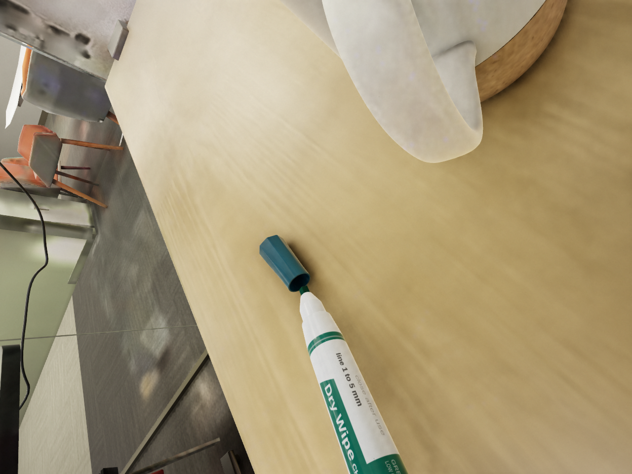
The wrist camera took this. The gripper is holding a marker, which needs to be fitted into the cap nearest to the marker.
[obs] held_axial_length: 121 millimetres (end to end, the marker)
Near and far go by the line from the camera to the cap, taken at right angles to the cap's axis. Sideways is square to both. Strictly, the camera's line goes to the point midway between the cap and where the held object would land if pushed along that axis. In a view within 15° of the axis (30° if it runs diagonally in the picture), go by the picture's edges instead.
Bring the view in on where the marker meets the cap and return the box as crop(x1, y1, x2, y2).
crop(270, 240, 370, 340)
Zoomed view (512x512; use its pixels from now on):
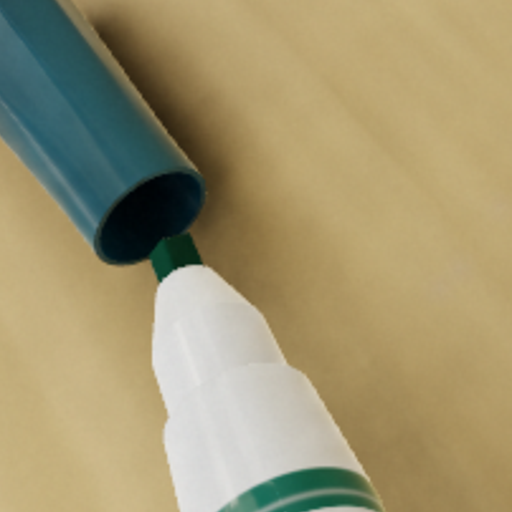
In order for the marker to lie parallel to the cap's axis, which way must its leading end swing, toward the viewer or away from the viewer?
Toward
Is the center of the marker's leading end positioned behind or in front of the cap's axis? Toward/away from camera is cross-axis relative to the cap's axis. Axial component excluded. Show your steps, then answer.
Leading end at (172, 237), cap at (151, 217)
Gap along the axis ≈ 5.3 mm
Pushed straight in, it lands at (147, 204)
Its miss has a component of 12.4 px toward the viewer
Scale that way ≈ 5.02 px/mm
Offset = 12.4 / 5.02 = 2.5 mm
Final answer: In front
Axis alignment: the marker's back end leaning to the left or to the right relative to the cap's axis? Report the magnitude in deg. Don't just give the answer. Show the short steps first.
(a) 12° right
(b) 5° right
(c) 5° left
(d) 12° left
Leading end at (172, 237)
30 mm back along its center line: (265, 462)
If it were straight, that would be at (336, 447)
The difference has a component of 65.3 px to the left
At about 10.68 px/mm, that's 65.3 / 10.68 = 6.1 mm
Its back end leans asin(6.1 / 30) = 12° that way, so its leading end points to the right
Final answer: d
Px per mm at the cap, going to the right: 9.2
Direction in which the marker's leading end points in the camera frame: [-0.32, -0.59, 0.74]
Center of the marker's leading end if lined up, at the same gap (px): (176, 250)
